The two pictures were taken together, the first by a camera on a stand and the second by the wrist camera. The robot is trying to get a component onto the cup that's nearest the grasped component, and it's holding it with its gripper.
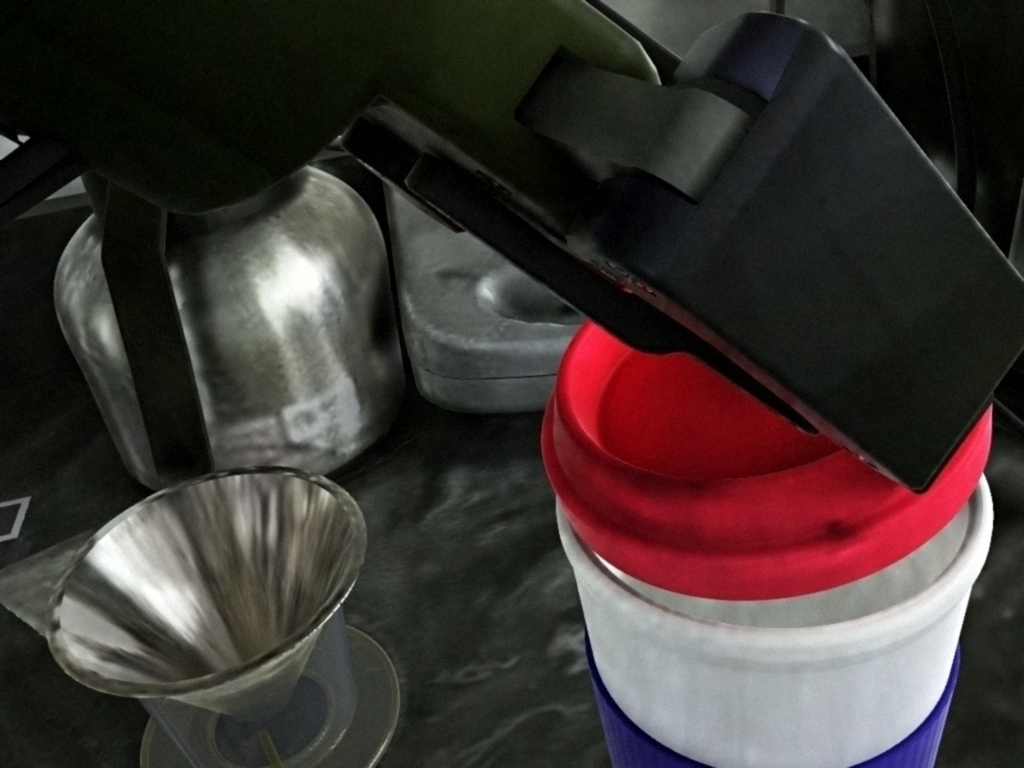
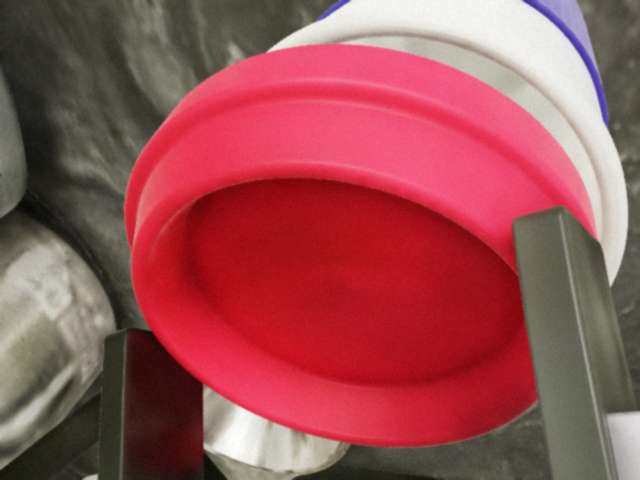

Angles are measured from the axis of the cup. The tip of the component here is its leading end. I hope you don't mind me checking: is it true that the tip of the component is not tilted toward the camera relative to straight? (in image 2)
No
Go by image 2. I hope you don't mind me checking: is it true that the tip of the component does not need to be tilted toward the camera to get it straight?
Yes
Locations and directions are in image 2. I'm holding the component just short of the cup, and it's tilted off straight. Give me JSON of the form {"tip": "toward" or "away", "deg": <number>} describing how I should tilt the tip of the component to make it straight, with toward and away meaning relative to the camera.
{"tip": "away", "deg": 8.3}
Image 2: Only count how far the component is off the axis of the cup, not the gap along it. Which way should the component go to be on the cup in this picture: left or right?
right
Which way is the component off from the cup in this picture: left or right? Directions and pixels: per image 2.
left
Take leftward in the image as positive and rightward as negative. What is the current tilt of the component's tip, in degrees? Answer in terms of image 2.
6.9°
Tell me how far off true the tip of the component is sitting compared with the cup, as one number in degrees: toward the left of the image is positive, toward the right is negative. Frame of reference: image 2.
6.9°
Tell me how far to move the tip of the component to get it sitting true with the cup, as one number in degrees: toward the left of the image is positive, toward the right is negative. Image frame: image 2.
-6.9°
